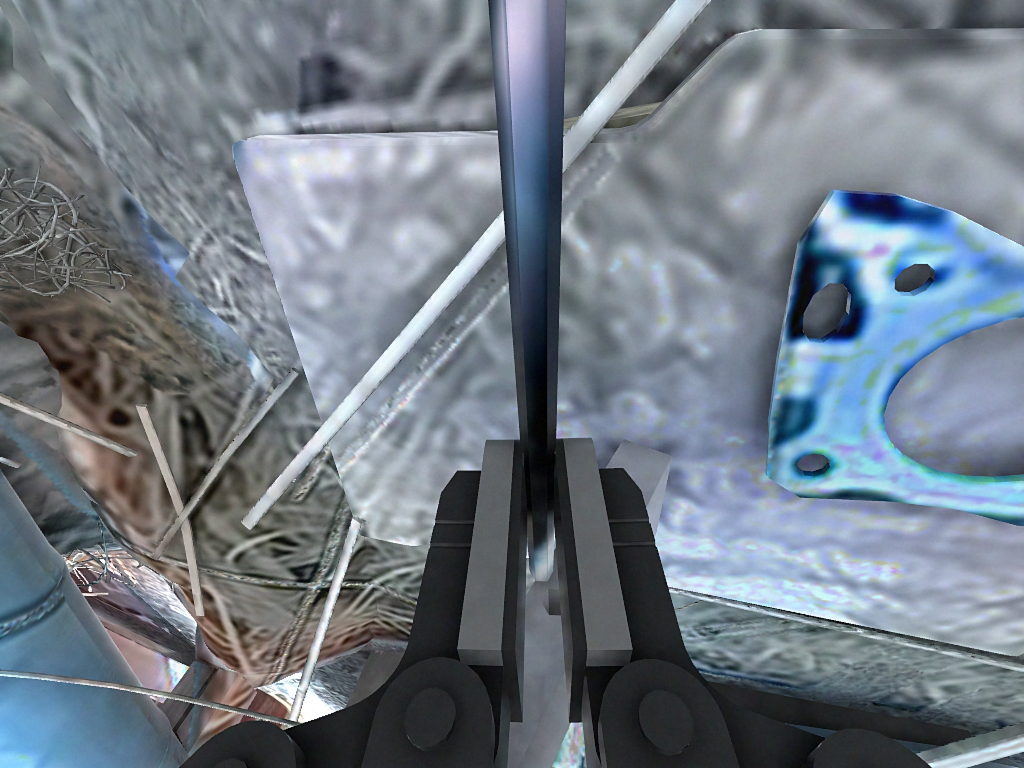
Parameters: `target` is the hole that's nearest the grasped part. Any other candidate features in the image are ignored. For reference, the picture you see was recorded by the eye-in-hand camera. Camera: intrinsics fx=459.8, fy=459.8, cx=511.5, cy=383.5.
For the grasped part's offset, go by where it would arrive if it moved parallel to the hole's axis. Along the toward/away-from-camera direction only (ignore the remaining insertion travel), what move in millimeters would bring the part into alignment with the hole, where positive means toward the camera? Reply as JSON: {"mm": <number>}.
{"mm": 7.3}

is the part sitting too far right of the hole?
no

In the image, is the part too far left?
Yes

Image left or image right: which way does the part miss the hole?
Image left

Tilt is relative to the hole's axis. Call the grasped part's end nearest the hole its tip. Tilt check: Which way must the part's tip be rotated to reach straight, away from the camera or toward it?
The tip must be rotated 10° toward the camera.

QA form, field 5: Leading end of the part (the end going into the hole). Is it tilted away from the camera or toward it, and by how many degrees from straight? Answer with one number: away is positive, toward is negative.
10°

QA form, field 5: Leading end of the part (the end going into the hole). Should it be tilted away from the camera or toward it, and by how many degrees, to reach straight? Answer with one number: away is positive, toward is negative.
-10°
